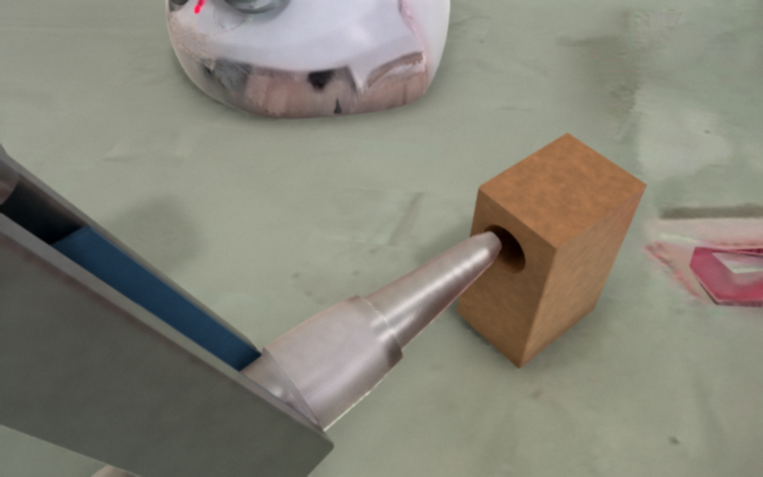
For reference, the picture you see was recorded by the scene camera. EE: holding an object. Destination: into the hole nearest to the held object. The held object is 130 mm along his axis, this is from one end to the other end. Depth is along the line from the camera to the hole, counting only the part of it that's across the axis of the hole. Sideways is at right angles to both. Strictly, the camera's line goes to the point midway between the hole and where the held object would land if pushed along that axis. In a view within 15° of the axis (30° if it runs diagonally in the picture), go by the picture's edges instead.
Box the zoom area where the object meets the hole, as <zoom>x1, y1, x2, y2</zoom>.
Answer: <zoom>330, 160, 560, 390</zoom>
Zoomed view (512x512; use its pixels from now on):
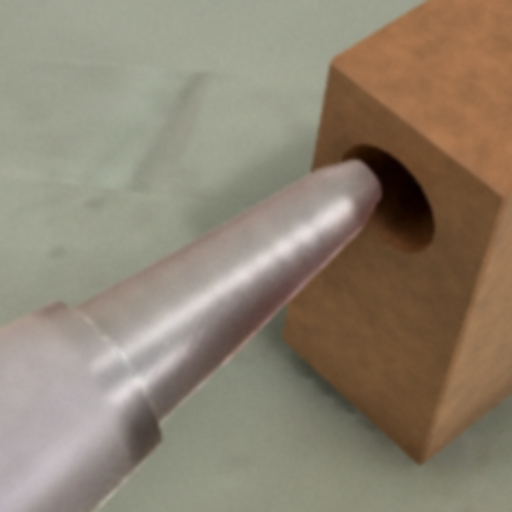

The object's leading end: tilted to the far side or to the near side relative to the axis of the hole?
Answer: Near side

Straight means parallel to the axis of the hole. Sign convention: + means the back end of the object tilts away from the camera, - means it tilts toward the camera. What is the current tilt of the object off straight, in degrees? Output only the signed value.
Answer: +7

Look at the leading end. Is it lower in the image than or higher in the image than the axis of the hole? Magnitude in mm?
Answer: 3.0 mm higher

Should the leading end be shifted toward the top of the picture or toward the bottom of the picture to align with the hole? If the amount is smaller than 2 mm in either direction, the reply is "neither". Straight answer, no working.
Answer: Down
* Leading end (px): [365, 178]
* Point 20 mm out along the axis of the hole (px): [249, 293]
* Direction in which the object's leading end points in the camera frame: [0.78, -0.53, 0.33]
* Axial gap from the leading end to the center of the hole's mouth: 1.2 mm
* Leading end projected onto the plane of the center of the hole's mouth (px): [373, 173]
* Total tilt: 8°
